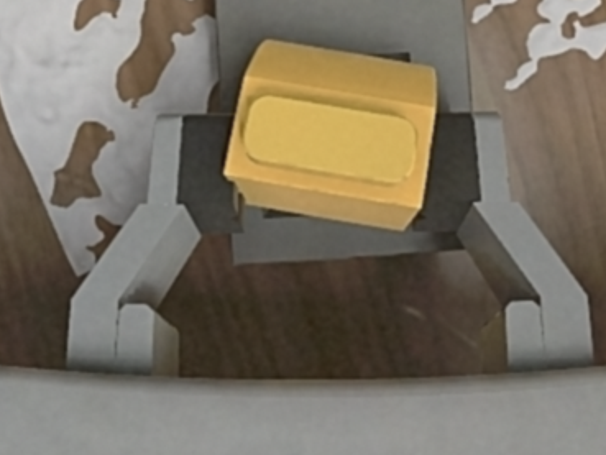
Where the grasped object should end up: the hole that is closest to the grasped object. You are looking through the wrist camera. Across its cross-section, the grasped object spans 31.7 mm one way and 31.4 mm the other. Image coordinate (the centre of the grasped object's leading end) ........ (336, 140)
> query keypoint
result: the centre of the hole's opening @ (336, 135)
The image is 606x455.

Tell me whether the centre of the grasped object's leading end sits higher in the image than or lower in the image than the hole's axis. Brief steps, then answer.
Leading end at (336, 140), hole at (336, 135)
Gap along the axis ≈ 8.1 mm
Pushed straight in, it lands at (336, 139)
Its miss has a component of 4.1 px toward the bottom of the picture
Scale that way ≈ 4.79 px/mm
Offset = 4.1 / 4.79 = 0.9 mm
Answer: Lower
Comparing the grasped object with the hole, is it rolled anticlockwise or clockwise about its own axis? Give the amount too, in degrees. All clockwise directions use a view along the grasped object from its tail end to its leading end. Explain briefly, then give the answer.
Across its leading end, its midline runs from (258, 126) to (415, 153)
Matched to the hole, that would run from (256, 145) to (415, 135)
So it's rolled about 14° clockwise
Answer: 14° clockwise
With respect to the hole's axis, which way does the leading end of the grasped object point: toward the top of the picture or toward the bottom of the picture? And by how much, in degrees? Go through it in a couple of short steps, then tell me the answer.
Leading end at (336, 140)
30 mm back along its center line: (338, 94)
If it were straight, that would be at (337, 143)
The difference has a component of 49.5 px toward the top of the picture
At about 6.3 px/mm, that's 49.5 / 6.3 = 7.9 mm
Its tail end leans asin(7.9 / 30) = 15° that way, so its leading end points toward the bottom of the picture
Answer: 15° down
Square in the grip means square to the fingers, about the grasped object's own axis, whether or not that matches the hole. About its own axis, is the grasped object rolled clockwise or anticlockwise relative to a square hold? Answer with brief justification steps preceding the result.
Across its leading end, its midline runs from (258, 126) to (415, 153)
Square in the fingers, that would run from (256, 140) to (415, 139)
So it's rolled about 10° clockwise
Answer: Clockwise
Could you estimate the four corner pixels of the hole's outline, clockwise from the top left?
(252, 62), (409, 52), (420, 208), (262, 218)
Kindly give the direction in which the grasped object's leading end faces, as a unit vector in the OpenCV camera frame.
[-0.03, 0.28, 0.96]
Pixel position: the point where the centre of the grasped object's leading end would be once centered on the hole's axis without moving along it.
(336, 136)
